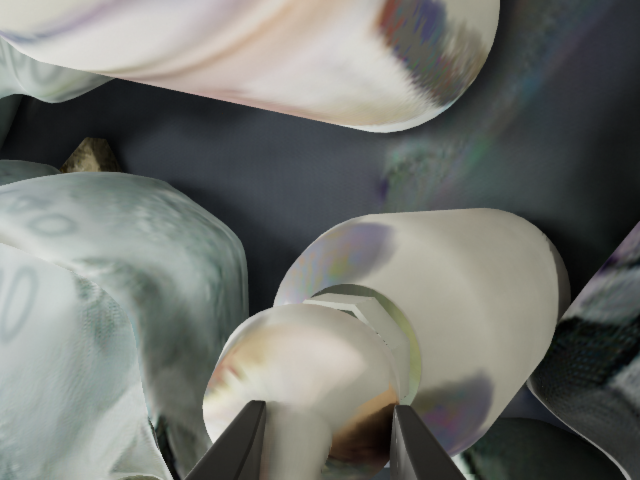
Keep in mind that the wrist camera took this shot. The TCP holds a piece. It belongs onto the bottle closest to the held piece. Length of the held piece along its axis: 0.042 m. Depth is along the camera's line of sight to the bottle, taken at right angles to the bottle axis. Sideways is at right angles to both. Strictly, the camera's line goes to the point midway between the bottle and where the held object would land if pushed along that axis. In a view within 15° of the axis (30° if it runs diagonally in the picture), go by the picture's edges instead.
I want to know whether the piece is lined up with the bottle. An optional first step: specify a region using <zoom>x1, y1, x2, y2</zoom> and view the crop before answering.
<zoom>130, 120, 490, 480</zoom>
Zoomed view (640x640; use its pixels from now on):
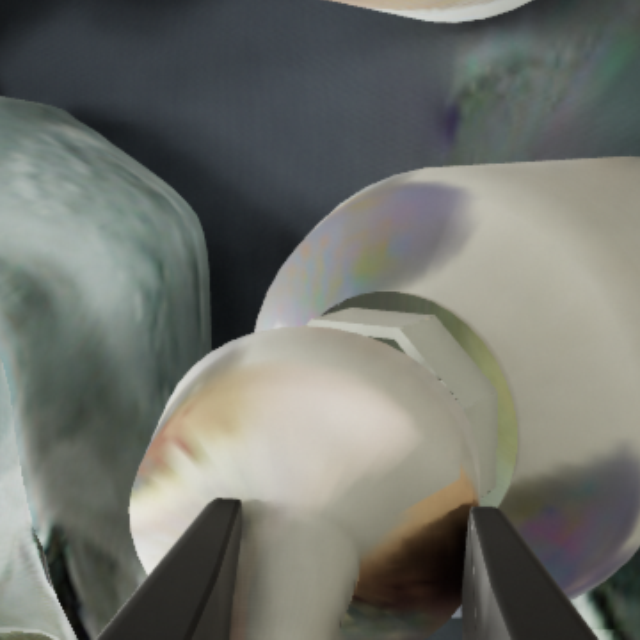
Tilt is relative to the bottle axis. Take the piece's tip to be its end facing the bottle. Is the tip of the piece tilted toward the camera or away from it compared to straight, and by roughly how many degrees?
Away from the camera, 8°
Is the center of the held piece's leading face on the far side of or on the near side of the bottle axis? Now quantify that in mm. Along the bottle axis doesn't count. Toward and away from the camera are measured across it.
Near side, 0.2 mm
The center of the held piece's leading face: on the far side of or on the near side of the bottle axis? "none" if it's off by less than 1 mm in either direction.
none
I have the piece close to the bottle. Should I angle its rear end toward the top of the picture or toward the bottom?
Top
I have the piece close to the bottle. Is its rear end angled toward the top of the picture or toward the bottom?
Bottom
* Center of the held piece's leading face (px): (318, 460)
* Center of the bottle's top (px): (353, 442)
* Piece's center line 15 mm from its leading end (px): (298, 552)
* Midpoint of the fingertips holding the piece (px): (354, 548)
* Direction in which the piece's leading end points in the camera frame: [0.12, -0.43, 0.90]
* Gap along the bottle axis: 8.7 mm
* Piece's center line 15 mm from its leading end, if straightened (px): (243, 499)
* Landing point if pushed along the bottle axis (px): (354, 440)
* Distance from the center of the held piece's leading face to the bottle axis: 0.2 mm
